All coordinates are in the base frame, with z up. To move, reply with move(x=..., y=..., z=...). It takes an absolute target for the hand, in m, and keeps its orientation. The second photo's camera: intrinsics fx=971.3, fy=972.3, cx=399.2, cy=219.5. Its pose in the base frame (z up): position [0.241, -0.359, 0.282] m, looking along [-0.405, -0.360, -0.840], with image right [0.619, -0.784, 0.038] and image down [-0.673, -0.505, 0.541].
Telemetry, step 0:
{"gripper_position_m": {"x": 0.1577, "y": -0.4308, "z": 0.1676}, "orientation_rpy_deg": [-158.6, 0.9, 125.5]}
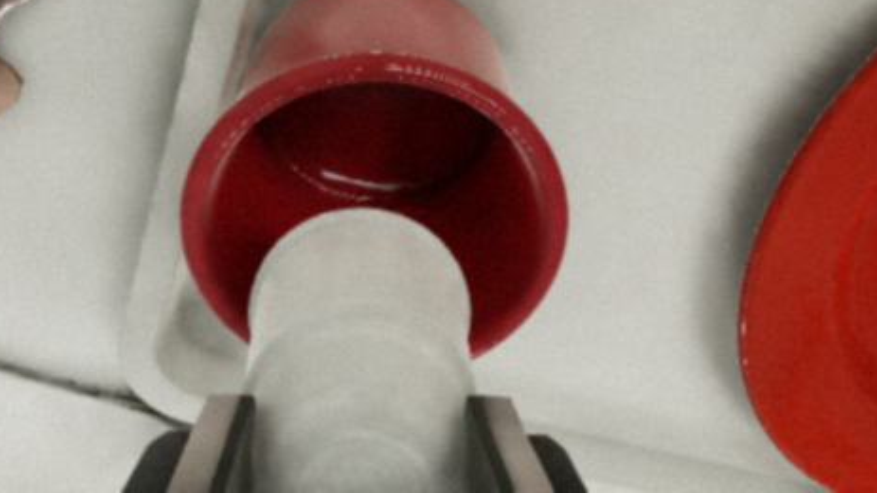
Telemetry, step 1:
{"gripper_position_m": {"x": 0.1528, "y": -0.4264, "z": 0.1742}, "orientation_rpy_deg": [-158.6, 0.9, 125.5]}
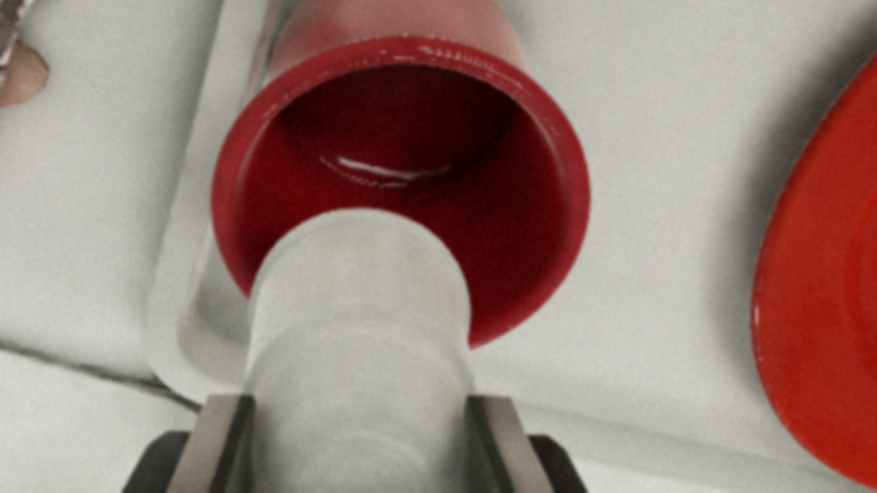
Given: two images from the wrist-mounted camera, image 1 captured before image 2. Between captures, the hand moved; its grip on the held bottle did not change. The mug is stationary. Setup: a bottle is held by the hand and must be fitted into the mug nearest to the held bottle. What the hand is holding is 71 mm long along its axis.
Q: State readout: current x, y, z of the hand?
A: {"x": 0.1528, "y": -0.4264, "z": 0.1742}

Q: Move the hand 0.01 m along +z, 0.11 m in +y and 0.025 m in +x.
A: move(x=0.1778, y=-0.3164, z=0.1842)

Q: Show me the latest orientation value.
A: [-158.6, 0.9, 125.5]

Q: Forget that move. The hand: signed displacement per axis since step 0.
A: {"x": -0.0049, "y": 0.0044, "z": 0.0066}
